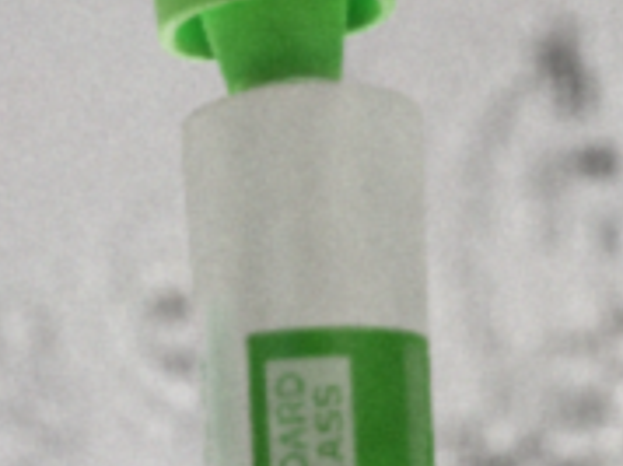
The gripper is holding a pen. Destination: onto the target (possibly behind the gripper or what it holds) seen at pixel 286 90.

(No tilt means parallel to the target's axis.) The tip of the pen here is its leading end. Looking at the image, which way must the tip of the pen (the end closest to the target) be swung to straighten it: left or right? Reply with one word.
left
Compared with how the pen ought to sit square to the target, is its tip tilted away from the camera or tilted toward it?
Away from the camera
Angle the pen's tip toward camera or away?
toward
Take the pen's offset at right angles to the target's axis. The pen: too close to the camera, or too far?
Too close
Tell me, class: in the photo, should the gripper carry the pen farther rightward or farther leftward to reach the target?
It should carry it farther leftward.
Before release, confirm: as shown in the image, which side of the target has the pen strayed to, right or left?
Right
